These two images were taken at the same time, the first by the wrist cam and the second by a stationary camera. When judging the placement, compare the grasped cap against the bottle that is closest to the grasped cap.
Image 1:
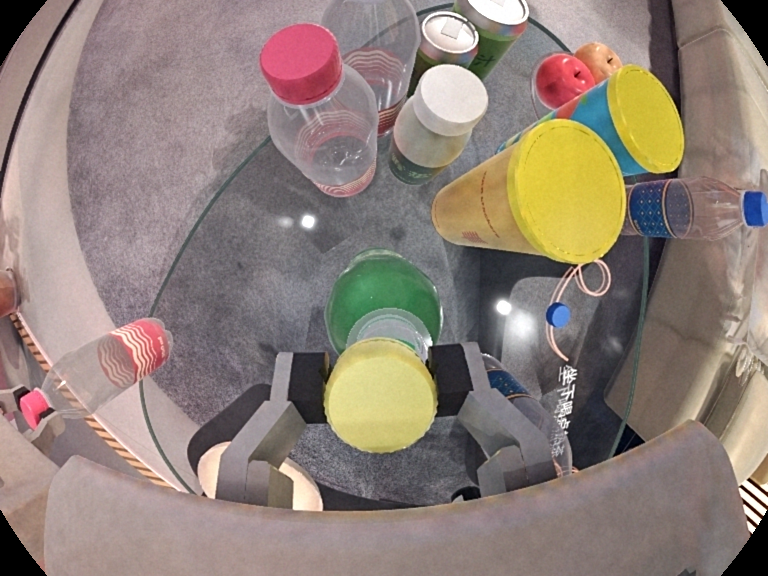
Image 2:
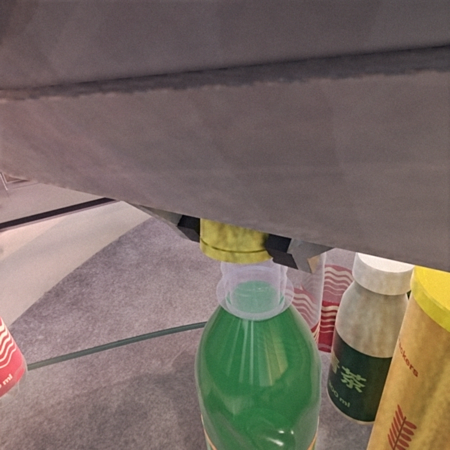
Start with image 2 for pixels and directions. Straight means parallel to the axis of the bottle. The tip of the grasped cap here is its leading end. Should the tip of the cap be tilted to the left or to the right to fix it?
The tip should be tilted to the right.

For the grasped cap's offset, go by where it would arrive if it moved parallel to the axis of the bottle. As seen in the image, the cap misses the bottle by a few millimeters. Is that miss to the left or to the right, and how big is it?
To the left, 5.4 mm

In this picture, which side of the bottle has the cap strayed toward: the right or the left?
It has strayed toward the left.

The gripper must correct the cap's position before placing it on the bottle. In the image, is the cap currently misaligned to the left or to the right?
To the left

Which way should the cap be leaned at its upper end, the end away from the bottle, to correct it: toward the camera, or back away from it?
Toward the camera
